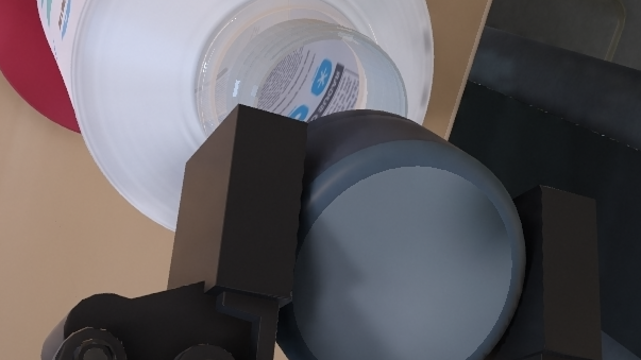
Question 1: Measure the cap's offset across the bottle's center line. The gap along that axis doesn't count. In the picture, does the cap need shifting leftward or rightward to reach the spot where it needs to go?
It needs shifting rightward.

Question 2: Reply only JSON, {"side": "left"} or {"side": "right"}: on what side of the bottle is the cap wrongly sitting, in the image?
{"side": "left"}

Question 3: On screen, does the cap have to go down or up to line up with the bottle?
Up

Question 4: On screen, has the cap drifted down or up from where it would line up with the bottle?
Down
